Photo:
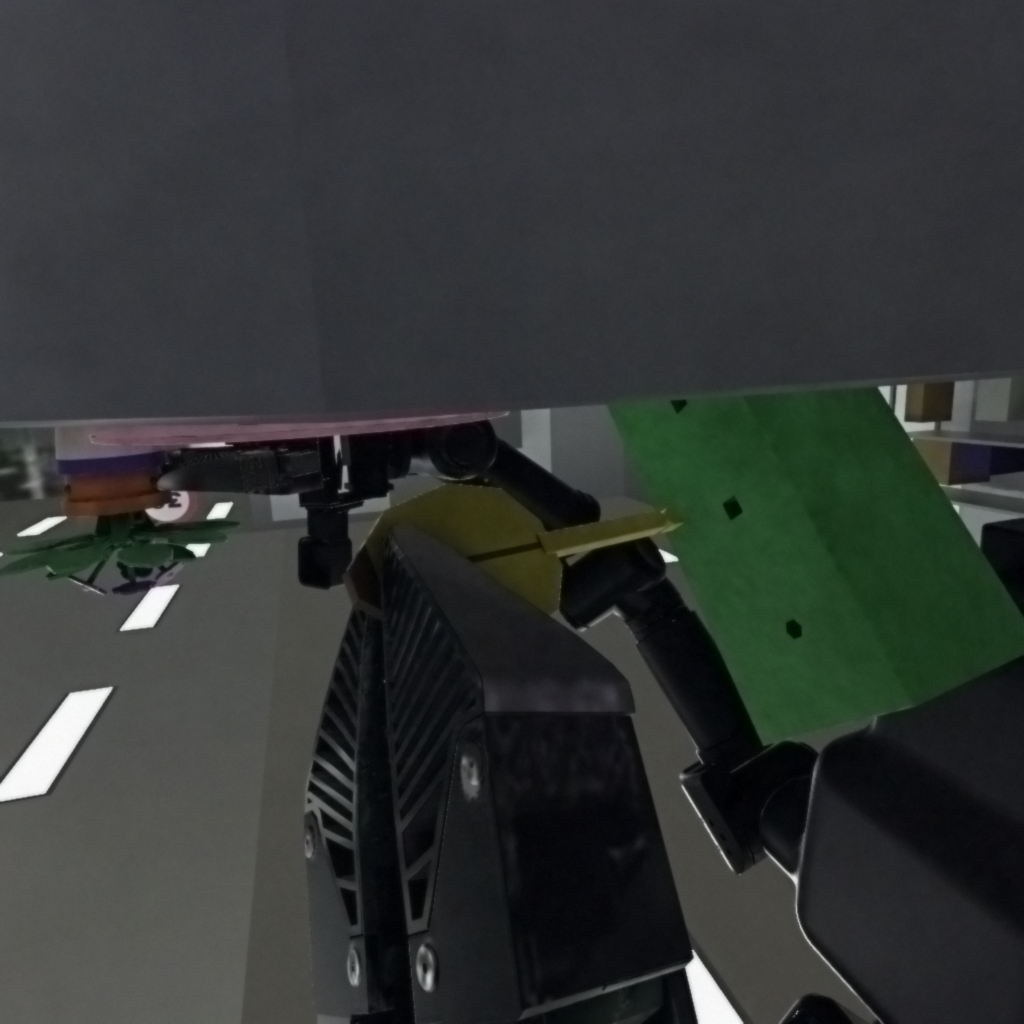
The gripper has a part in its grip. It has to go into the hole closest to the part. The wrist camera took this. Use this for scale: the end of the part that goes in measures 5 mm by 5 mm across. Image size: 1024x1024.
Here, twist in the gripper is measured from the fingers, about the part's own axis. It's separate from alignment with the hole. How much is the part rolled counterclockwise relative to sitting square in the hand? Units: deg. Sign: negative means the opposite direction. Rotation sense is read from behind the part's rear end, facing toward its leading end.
0
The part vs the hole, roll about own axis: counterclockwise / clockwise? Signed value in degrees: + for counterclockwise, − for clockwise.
0
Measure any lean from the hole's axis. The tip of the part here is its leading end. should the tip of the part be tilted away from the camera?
no
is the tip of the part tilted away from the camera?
yes
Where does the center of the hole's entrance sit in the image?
(732, 507)
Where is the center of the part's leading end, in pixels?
(674, 518)
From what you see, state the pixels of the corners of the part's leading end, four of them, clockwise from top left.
(663, 515), (676, 506), (685, 522), (672, 530)
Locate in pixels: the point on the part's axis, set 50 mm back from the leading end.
(547, 546)
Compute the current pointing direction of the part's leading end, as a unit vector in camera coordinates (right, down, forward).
[0.74, -0.12, 0.67]
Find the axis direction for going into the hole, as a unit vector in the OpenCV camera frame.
[0.87, -0.14, 0.48]
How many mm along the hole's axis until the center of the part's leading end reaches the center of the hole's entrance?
22.3 mm
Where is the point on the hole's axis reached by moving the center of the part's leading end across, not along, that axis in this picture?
(674, 519)
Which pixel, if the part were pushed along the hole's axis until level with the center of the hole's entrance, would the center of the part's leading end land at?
(731, 507)
